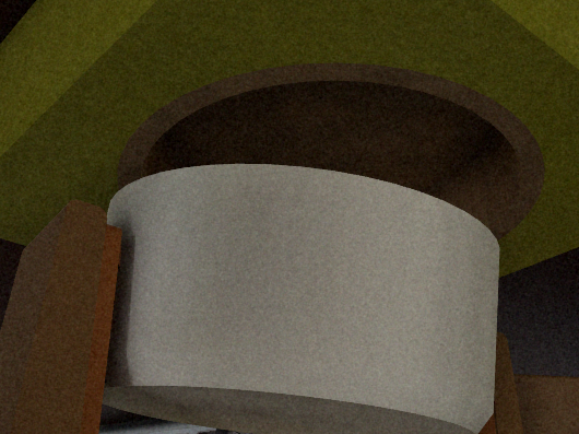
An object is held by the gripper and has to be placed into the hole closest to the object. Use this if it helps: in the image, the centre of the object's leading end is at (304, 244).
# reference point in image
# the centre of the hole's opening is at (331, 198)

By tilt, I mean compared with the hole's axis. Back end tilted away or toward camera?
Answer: away
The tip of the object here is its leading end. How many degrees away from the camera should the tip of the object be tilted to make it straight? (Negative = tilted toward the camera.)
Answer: 8°
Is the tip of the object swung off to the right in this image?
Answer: Yes.
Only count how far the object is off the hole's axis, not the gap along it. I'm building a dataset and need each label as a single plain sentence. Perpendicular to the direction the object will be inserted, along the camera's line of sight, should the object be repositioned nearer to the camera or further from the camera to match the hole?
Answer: It should be repositioned further from the camera.
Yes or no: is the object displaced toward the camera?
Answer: Yes
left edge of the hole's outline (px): (144, 199)
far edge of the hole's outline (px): (329, 276)
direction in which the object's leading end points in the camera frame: [0.10, -0.95, 0.31]
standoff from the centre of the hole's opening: 8.6 mm
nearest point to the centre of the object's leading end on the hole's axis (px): (332, 252)
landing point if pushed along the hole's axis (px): (304, 189)
